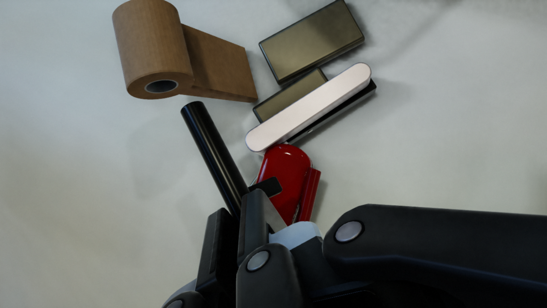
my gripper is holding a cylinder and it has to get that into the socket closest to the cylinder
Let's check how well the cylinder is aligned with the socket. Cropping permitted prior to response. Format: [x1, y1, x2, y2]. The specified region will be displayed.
[90, 20, 290, 220]
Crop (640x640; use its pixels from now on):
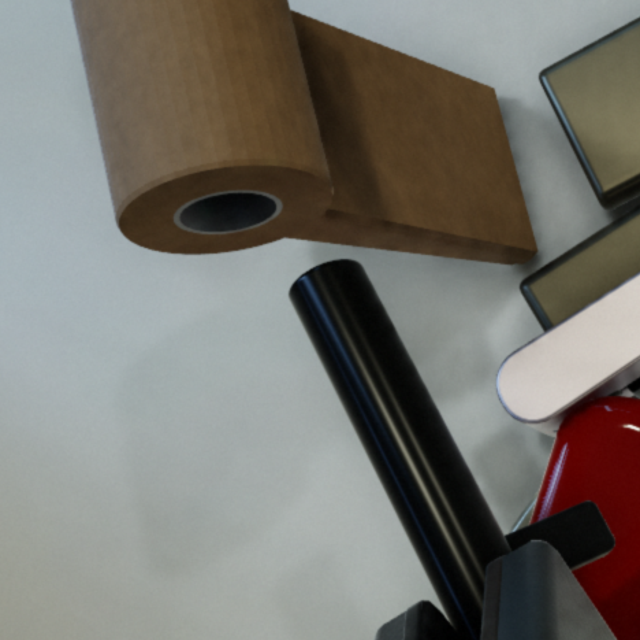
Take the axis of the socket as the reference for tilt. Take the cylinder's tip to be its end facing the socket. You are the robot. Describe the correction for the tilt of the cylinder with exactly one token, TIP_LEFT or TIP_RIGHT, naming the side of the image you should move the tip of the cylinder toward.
TIP_RIGHT
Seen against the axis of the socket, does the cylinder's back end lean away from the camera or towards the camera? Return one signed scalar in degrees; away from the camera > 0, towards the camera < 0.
-7
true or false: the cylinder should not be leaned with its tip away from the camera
true
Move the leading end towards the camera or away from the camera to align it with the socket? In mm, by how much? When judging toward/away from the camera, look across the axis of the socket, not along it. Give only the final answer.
2.3 mm away
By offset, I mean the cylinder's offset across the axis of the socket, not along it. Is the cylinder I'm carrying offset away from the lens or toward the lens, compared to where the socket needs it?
It's offset toward the lens.
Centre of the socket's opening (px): (228, 212)
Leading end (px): (324, 279)
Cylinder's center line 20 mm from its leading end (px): (404, 435)
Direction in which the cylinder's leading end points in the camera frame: [-0.47, -0.86, 0.22]
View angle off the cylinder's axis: 65 degrees
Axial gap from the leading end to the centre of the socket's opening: 10.6 mm
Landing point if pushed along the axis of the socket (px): (303, 191)
